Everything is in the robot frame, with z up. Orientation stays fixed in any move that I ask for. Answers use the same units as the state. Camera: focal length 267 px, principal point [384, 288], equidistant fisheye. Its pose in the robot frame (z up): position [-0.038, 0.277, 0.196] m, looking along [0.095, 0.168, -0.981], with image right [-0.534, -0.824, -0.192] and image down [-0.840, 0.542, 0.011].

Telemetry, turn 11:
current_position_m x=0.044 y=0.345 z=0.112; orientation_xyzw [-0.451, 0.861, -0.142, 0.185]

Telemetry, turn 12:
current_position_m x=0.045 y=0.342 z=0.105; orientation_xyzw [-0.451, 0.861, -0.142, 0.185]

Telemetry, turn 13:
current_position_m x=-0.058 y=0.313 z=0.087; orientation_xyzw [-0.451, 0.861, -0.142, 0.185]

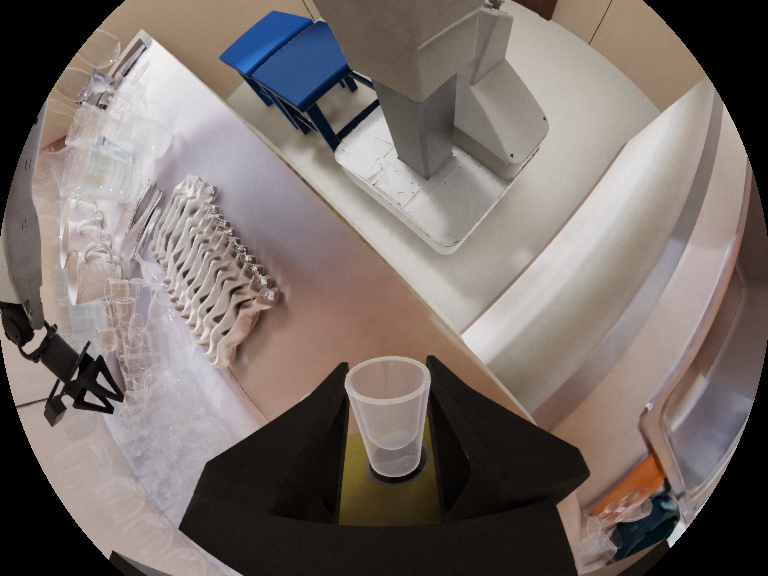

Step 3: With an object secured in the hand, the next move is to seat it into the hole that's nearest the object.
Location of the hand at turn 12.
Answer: x=0.045 y=0.342 z=0.105
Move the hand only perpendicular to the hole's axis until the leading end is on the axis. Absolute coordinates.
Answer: x=-0.057 y=0.313 z=0.084
